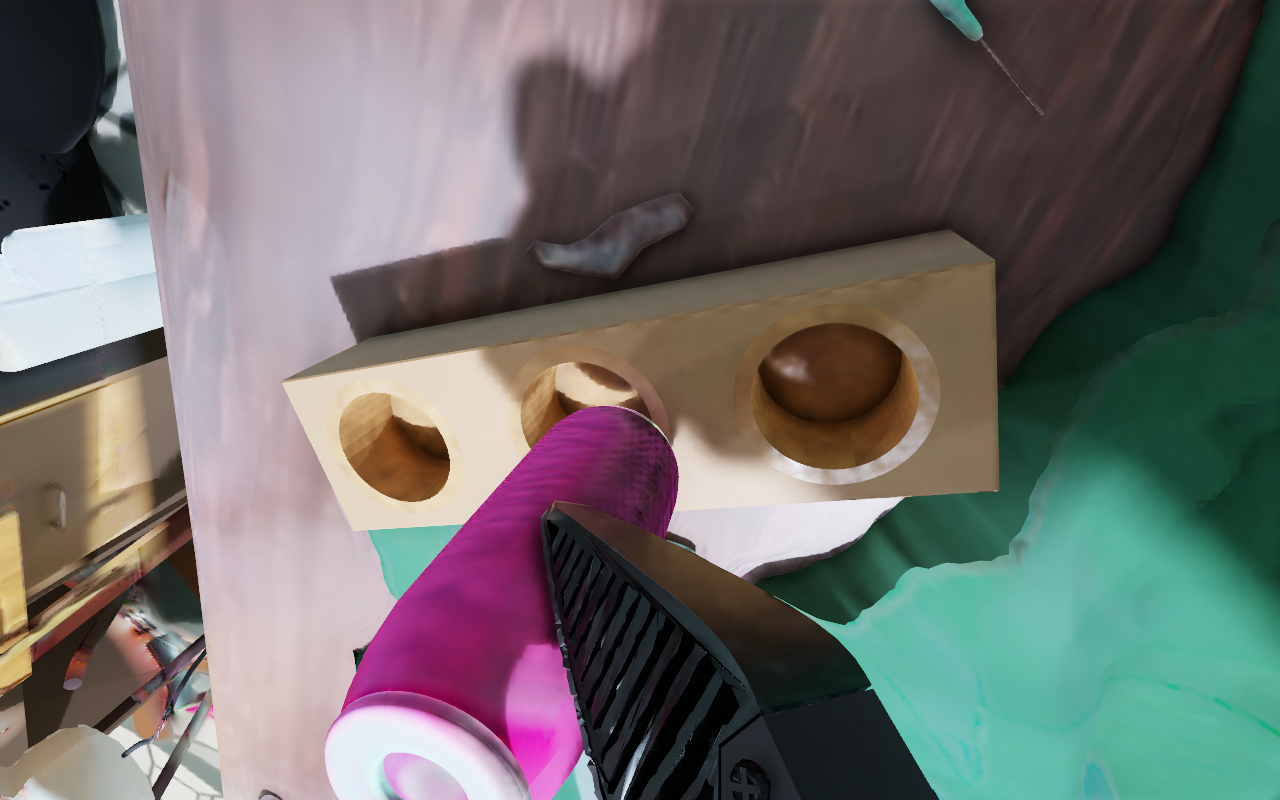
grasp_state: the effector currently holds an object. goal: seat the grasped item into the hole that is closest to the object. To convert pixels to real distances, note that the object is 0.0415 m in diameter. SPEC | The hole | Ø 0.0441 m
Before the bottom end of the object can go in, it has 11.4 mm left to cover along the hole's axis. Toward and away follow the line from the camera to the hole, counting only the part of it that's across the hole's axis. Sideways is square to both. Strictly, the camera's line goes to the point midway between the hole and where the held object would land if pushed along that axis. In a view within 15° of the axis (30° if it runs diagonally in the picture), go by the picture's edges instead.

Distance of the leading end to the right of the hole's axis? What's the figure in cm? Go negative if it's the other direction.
1.33
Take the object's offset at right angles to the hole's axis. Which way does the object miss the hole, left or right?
right
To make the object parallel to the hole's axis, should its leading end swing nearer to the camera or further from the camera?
Nearer
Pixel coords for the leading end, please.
[615, 462]
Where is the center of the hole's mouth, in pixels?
[585, 427]
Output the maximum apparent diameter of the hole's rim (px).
140
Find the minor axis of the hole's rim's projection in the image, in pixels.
117
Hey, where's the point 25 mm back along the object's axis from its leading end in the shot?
[590, 504]
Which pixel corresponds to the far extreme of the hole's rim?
[556, 475]
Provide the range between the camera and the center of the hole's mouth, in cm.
18.8 cm
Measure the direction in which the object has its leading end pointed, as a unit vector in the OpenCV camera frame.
[0.22, -0.34, 0.92]
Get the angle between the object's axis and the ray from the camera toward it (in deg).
30
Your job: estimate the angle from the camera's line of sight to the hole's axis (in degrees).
33
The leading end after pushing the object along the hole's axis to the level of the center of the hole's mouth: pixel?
[625, 444]
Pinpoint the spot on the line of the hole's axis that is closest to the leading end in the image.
[573, 444]
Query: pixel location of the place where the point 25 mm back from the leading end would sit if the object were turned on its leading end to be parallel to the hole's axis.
[588, 510]
